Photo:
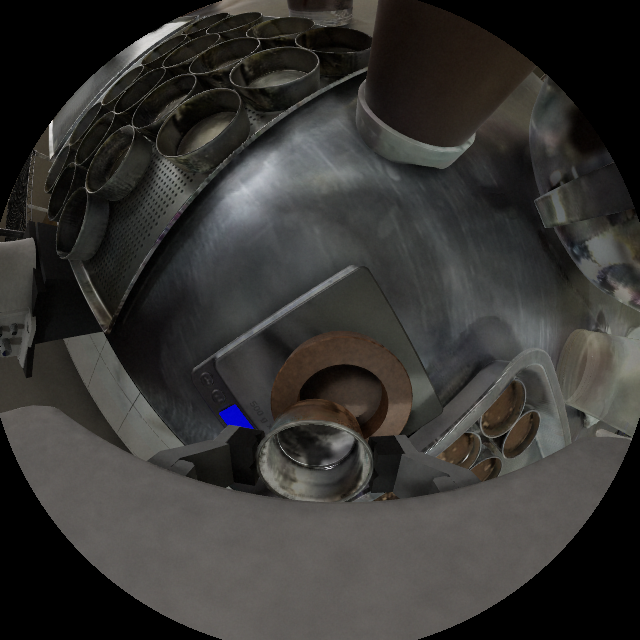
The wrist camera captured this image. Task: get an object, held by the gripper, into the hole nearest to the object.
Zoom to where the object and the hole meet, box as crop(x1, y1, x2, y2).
crop(210, 330, 420, 540)
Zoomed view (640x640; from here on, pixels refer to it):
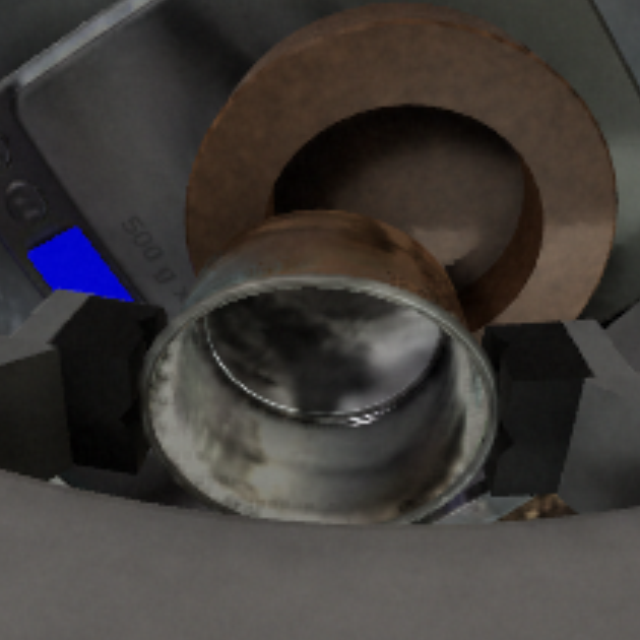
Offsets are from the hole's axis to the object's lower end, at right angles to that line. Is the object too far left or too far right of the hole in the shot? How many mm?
Left, 12.2 mm
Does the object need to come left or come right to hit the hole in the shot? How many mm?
Right, 12.2 mm
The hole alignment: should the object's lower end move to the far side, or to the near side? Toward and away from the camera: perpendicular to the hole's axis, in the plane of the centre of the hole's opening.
Near side
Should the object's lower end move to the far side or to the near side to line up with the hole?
Near side
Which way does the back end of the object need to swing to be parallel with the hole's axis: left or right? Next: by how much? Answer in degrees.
1 degree left
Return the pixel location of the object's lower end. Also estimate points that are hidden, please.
(323, 324)
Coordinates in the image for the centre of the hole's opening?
(405, 239)
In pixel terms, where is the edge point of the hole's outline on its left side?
(262, 240)
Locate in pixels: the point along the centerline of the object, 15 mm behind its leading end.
(319, 385)
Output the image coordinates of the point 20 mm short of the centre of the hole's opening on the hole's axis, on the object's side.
(414, 309)
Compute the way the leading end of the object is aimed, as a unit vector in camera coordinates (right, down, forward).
[0.02, -0.07, 1.00]
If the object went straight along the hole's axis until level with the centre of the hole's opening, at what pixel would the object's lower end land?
(326, 295)
